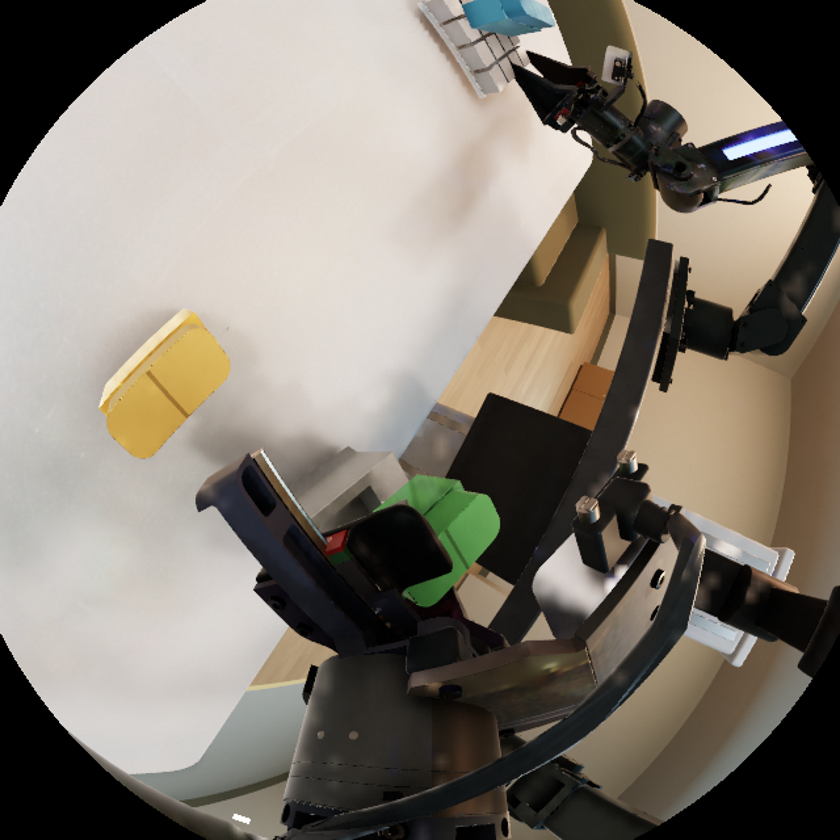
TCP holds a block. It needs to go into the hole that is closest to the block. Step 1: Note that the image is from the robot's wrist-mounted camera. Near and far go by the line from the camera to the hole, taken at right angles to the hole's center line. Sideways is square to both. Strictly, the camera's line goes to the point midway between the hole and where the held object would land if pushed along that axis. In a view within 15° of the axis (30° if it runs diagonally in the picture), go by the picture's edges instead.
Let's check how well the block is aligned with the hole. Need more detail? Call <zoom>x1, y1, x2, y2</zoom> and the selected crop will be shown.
<zoom>200, 390, 500, 690</zoom>
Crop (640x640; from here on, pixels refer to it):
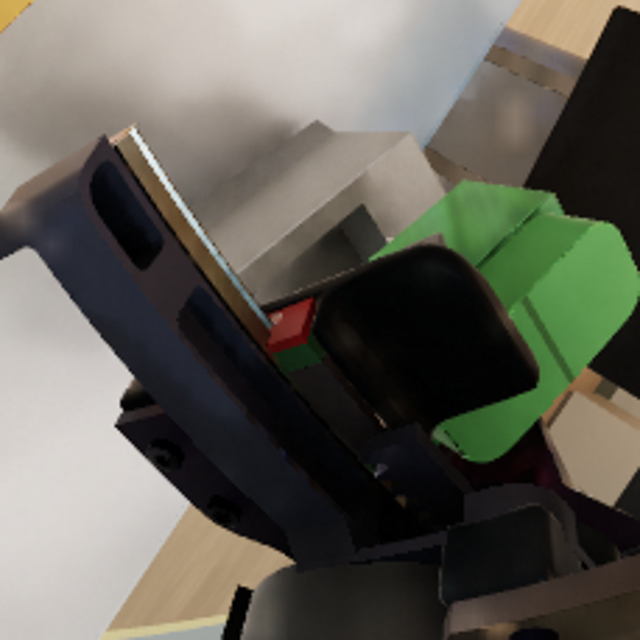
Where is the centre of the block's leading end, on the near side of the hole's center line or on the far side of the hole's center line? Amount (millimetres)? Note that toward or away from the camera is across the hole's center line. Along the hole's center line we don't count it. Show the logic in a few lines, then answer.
Leading end at [412, 287], hole at [314, 306]
Gap along the axis ≈ 25.9 mm
Pushed straight in, it lands at [364, 272]
Its miss has a component of 34.3 px to the far side
Scale that way ≈ 2.84 px/mm
Offset = 34.3 / 2.84 = 12.1 mm
Answer: Far side, 12.1 mm
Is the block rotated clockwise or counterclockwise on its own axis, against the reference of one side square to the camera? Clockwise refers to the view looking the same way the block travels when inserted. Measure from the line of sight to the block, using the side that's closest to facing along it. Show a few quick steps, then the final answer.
Across its leading end, its midline runs from [328, 359] to [487, 220]
Square to the camera, that would run from [368, 387] to [455, 187]
So it's rolled about 29° clockwise
Answer: Clockwise
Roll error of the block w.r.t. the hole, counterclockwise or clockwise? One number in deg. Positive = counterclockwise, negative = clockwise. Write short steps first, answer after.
Across its leading end, its midline runs from [328, 359] to [487, 220]
Matched to the hole, that would run from [328, 358] to [487, 220]
So it's rolled about 0°
Answer: 0
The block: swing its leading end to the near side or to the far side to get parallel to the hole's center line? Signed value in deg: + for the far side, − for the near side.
-3
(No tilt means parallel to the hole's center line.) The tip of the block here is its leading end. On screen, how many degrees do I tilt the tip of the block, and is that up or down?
4°, down
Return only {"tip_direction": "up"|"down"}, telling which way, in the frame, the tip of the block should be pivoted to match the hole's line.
{"tip_direction": "down"}
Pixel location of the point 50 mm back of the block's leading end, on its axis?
[528, 334]
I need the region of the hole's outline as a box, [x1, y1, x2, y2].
[203, 202, 411, 411]
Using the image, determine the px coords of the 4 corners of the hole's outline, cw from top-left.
[203, 334], [363, 202], [411, 280], [267, 411]
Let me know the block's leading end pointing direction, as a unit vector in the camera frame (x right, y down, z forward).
[-0.58, 0.05, 0.81]
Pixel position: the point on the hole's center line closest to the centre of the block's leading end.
[358, 327]
